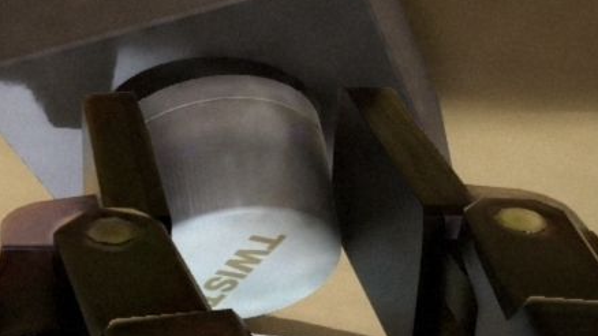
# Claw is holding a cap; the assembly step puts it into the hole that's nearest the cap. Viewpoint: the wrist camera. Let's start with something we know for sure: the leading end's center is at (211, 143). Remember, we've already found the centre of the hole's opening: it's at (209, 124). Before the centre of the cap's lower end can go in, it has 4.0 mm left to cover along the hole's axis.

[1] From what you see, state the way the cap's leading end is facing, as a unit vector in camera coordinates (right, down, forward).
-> [-0.08, -0.73, 0.68]
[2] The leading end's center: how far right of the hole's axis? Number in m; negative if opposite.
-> 0.0002
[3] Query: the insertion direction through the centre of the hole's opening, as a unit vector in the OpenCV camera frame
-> [0.04, -0.75, 0.66]
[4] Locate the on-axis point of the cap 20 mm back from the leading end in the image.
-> (234, 258)
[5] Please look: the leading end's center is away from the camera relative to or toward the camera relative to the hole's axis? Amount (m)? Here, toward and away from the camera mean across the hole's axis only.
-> toward, 0.0008 m
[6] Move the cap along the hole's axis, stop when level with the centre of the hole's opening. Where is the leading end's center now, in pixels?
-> (210, 121)
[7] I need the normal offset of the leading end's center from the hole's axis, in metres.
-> 0.0008 m
